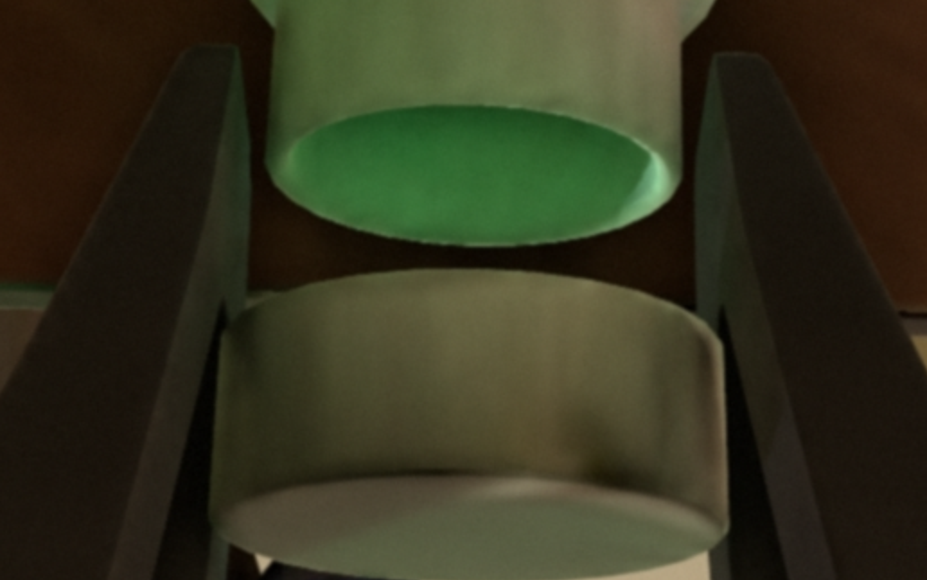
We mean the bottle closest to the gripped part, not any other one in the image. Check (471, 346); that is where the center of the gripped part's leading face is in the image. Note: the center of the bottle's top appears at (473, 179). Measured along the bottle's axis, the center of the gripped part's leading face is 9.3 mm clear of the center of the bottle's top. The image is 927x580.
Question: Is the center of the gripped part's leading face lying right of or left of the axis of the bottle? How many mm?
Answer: Right, 0.2 mm
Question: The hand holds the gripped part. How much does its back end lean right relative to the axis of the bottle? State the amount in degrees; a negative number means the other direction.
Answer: 0.7
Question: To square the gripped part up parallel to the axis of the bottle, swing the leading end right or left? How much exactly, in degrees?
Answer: Right, 0.7°
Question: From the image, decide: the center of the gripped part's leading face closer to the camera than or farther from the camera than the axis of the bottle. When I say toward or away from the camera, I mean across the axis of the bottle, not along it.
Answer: Farther
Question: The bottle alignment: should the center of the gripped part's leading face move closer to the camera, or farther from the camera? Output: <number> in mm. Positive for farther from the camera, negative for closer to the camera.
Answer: -2.9
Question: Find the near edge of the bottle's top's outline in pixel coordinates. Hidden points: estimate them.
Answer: (475, 96)
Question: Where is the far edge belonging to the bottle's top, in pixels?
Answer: (471, 249)
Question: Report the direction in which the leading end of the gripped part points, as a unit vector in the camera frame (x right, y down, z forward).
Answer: [0.02, -0.89, 0.46]
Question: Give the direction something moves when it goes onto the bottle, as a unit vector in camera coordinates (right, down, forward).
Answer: [0.03, -0.89, 0.46]
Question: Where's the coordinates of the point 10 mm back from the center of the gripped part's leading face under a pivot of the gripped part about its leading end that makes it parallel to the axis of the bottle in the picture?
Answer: (466, 517)
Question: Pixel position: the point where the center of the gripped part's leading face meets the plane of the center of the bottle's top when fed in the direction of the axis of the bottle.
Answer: (476, 196)
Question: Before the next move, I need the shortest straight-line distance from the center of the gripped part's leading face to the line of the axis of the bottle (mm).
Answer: 2.9 mm
